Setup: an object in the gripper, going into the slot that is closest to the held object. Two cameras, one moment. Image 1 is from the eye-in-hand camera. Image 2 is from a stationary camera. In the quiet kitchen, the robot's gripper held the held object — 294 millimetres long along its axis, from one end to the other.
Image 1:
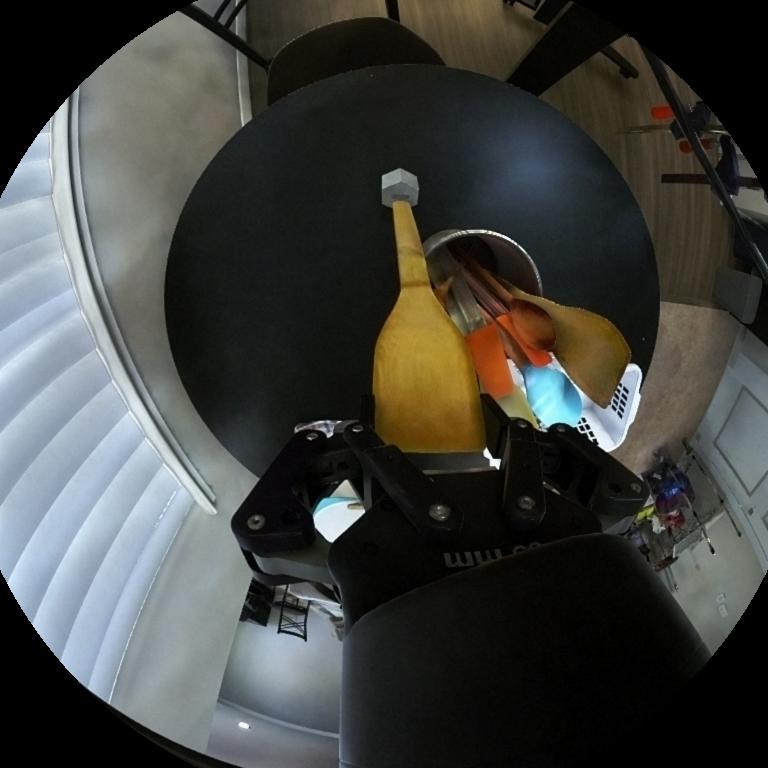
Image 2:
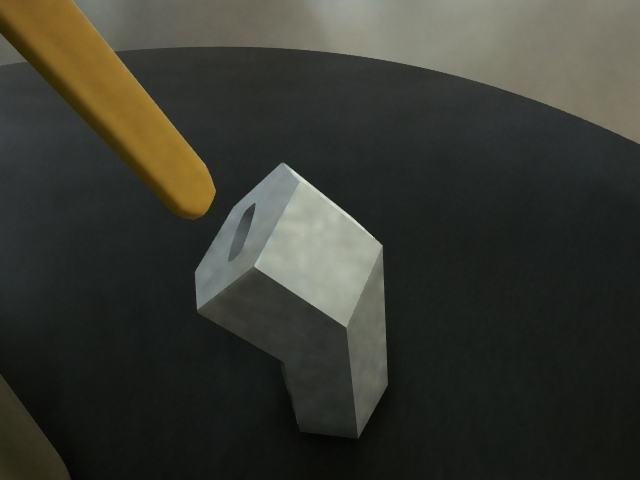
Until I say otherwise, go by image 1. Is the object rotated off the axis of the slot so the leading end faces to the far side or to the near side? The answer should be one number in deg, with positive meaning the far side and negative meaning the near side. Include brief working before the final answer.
If it were straight, the object would be seen about 39° from end-on
It's seen about 23° from end-on
Its rear end leans 39 - 23 = 16° to the near side, so its leading end points to the far side
Answer: +16
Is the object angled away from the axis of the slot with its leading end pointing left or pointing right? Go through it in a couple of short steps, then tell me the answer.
Leading end at [400, 202]
50 mm back along its center line: [403, 220]
If it were straight, that would be at [403, 230]
The difference has a component of 1.3 px right
At about 0.94 px/mm, that's 1.3 / 0.94 = 1.4 mm
Its rear end leans asin(1.4 / 50) = 2° that way, so its leading end points left
Answer: left
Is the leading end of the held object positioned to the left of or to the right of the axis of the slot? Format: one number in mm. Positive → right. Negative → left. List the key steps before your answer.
Leading end at [400, 202], slot at [400, 196]
Gap along the axis ≈ 12.7 mm
Pushed straight in, it lands at [400, 196]
Its miss has a component of 0.2 px left
Scale that way ≈ 0.83 px/mm
Offset = 0.2 / 0.83 = 0.2 mm
Answer: -0.2
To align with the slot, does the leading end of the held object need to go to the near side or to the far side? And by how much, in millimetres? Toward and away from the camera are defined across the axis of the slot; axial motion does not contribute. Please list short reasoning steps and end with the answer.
Image 1: leading end at [400, 202], slot at [400, 196]
Image 2: leading end at [204, 204], slot at [242, 231]
Let g be the gap along the axis, d the offset away from image 1's camera, and s the offset to the right in image 1
s ≈ -0.2 mm
In image 1 it looks 7.5 mm out along the axis: 0.61 g + 0.79 d = 7.5
In image 2 it looks 12.2 mm out along the axis: 0.96 g + 0.16 d - 0.23 s = 12.2
Solving: g = 12.7 mm, d = -0.3 mm
Answer: far side, 0.3 mm
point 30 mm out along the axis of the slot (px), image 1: [401, 211]
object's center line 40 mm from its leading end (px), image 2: [87, 76]
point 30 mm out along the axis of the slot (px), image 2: [146, 165]
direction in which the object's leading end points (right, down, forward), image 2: [0.51, 0.66, 0.54]
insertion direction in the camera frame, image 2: [0.73, 0.54, 0.41]
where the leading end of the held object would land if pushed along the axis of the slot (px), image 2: [242, 230]
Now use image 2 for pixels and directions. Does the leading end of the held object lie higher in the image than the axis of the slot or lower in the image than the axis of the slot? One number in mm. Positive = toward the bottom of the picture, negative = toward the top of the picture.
-0.3
